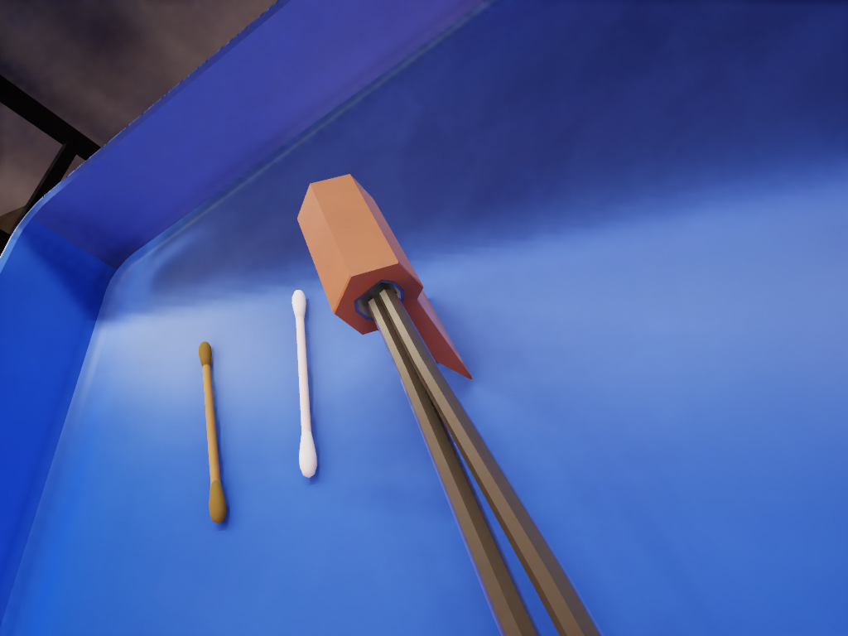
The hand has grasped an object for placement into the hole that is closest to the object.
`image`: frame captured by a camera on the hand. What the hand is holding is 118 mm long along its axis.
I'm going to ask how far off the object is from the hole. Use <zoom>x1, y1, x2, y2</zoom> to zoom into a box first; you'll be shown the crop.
<zoom>280, 220, 490, 430</zoom>
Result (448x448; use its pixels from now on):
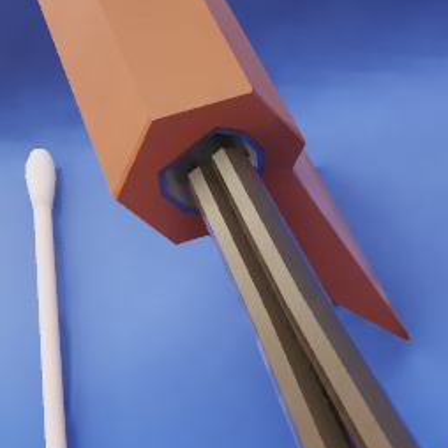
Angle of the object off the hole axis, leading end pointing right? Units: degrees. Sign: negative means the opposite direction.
-1
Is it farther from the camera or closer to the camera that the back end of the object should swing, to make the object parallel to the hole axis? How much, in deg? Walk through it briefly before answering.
If it were straight, the object would be seen about 45° from end-on
It's seen about 47° from end-on
Its back end leans 47 - 45 = 2° farther from the camera, so its leading end points closer to the camera
So: Closer, 2 degrees
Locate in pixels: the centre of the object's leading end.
[219, 173]
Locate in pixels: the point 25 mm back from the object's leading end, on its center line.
[323, 382]
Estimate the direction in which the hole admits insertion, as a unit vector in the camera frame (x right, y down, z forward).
[-0.36, -0.66, 0.67]
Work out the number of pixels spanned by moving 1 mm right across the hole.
10.8
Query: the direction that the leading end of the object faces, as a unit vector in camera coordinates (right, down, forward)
[-0.38, -0.68, 0.63]
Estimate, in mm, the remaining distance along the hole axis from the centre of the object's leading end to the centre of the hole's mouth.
1.0 mm
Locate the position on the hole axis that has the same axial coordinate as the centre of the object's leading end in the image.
[215, 178]
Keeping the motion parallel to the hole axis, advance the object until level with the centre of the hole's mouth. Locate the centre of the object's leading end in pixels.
[216, 166]
